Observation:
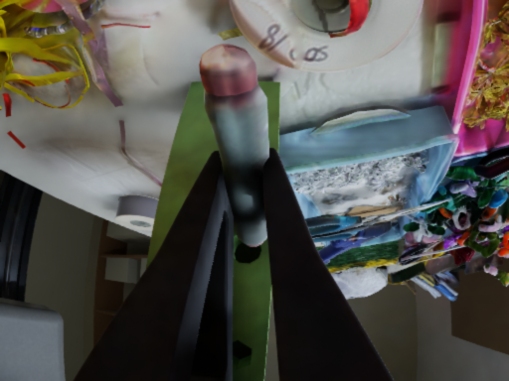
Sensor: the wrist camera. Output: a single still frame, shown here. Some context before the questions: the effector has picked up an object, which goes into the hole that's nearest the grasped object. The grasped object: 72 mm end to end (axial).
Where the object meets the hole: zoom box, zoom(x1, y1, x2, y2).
zoom(190, 150, 320, 280)
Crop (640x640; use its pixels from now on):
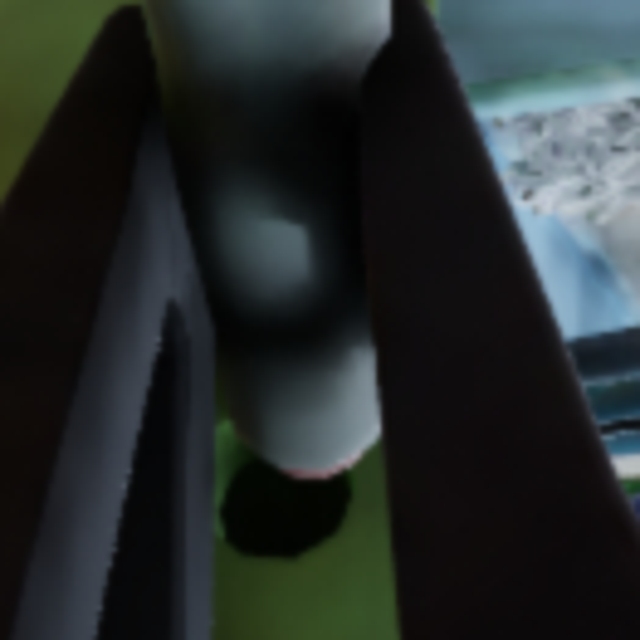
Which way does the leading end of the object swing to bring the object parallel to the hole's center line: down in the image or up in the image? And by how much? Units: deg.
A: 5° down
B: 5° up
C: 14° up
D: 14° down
C
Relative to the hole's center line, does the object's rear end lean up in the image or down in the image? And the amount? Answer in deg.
up, 14°
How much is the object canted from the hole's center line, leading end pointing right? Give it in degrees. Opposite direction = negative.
2
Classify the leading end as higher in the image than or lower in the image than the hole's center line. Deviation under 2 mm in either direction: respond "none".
higher
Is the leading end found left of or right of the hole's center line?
right
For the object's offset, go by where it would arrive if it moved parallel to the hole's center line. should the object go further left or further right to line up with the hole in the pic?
further left
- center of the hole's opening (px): [275, 480]
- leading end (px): [316, 444]
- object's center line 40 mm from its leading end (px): [263, 94]
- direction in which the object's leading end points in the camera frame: [0.07, 0.61, 0.79]
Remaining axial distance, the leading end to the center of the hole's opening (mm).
Hard to tell when looking along the axis: about 0 to 7 mm. A side view would help.
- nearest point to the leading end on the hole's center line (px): [274, 478]
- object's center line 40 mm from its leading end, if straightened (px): [284, 261]
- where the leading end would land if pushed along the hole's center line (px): [316, 446]
